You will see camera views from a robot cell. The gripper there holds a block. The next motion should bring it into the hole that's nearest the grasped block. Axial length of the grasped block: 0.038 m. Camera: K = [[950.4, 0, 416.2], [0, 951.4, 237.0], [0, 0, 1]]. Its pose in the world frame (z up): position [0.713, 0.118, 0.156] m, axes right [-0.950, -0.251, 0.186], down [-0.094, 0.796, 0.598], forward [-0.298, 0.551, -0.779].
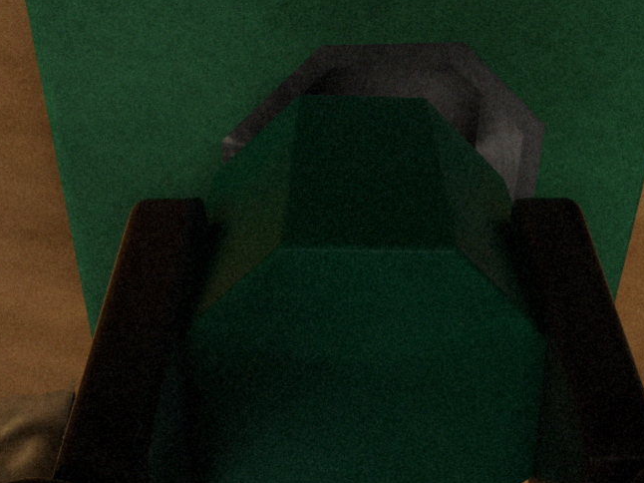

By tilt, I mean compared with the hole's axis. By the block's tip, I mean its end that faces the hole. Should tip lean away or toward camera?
toward
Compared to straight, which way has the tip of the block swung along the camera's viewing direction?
Away from the camera
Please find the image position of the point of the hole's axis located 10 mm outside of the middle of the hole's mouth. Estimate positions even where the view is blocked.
[397, 229]
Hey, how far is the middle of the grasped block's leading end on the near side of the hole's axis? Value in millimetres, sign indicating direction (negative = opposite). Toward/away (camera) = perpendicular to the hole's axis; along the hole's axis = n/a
3.0
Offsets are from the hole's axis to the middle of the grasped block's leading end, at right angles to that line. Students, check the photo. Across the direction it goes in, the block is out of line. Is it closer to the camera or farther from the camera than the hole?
Closer
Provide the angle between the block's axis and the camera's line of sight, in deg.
28.6
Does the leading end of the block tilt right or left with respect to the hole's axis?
right
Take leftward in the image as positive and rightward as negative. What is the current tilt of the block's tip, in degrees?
-5.3°
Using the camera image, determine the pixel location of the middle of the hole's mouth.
[386, 188]
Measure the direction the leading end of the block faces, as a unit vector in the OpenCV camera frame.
[-0.06, -0.49, 0.87]
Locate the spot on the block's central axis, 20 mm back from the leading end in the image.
[361, 312]
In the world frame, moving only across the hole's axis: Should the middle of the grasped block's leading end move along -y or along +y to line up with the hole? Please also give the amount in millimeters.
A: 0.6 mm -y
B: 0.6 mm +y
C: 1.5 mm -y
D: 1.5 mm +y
B
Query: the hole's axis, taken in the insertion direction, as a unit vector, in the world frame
[0.00, 0.00, -1.00]
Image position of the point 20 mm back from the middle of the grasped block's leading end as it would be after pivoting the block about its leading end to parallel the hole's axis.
[383, 330]
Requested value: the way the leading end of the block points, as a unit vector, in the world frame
[-0.15, 0.11, -0.98]
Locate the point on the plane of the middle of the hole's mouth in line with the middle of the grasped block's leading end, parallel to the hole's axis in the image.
[348, 180]
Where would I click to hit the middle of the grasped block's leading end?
[359, 228]
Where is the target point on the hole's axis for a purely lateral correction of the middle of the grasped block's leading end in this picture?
[399, 236]
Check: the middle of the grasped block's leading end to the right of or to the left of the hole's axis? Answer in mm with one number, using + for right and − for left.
-4.9
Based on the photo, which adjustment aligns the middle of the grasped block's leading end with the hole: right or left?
right
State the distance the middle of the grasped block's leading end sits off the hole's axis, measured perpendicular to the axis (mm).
5.8
